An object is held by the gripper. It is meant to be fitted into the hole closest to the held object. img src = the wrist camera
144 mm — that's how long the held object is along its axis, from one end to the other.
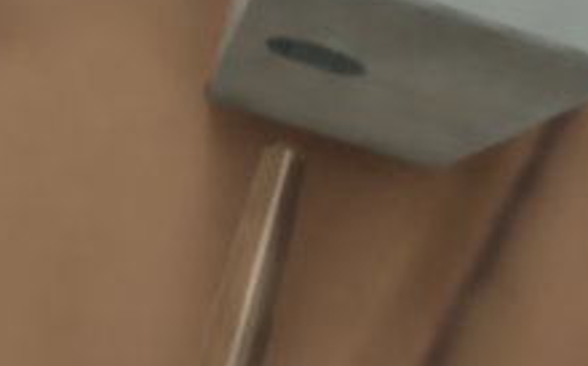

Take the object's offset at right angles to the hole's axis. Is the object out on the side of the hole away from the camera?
Yes
